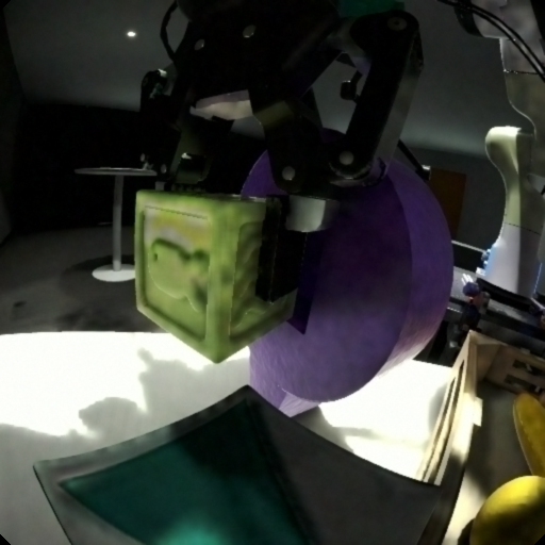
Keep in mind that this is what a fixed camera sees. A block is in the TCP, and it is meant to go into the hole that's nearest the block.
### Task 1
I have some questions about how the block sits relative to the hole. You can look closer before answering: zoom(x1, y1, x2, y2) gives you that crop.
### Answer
zoom(70, 130, 370, 430)
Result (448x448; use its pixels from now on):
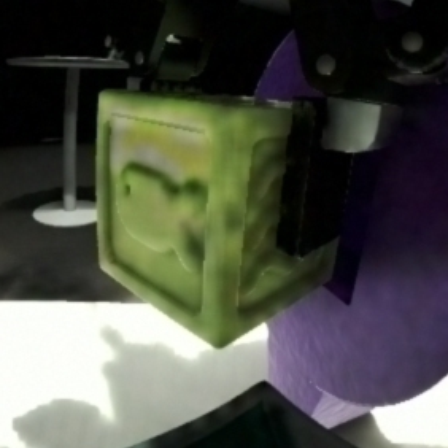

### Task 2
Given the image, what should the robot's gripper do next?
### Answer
Swing the block's rear end 8° toward the top of the picture and 24° further from the camera, pivoting on its leading end. Shift the block 7.6 mm toward the bottom of the picture and 2.2 mm nearer to the camera. Then slide it straight in.

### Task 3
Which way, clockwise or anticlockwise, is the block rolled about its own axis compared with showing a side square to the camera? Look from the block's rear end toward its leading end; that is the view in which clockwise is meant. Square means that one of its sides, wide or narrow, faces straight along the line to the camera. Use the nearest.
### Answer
clockwise

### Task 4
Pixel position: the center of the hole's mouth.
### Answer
(317, 203)

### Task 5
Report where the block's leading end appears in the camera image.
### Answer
(277, 181)

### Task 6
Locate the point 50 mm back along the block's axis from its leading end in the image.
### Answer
(158, 206)

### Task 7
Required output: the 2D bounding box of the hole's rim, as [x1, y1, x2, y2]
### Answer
[273, 117, 383, 307]

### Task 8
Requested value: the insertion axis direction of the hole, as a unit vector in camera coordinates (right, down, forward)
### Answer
[0.84, -0.04, 0.54]

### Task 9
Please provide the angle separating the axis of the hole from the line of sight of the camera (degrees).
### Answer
55°

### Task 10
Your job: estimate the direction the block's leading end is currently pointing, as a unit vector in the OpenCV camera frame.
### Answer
[0.54, -0.18, 0.82]

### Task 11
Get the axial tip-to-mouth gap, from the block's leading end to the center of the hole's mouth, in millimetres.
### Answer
14.8 mm

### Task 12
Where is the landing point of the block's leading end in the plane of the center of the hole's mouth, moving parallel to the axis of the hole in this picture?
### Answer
(313, 181)

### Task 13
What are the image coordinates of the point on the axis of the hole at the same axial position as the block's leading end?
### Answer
(281, 204)
